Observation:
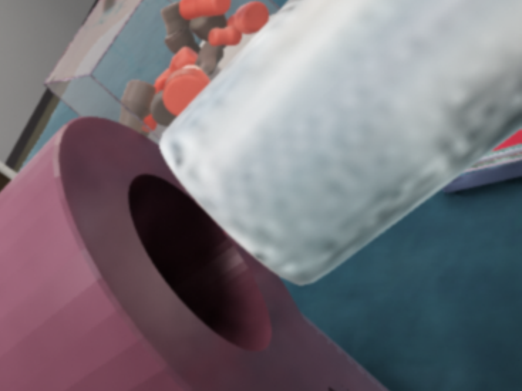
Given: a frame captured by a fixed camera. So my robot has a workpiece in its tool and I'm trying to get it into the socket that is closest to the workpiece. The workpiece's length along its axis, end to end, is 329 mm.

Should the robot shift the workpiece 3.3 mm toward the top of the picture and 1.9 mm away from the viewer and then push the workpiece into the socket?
Not yet. That move goes the wrong way. Tilt the workpiece's back end 5.4° toward the bottom of the picture and 6.8° toward the viewer, pivoting on its leading end. Move the workpiece 3.3 mm toward the bottom of the picture and 1.9 mm away from the viewer. Then push it straight in.
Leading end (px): (226, 210)
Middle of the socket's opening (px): (200, 253)
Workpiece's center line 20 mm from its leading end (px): (319, 125)
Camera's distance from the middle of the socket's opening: 9.5 cm
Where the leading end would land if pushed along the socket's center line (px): (186, 240)
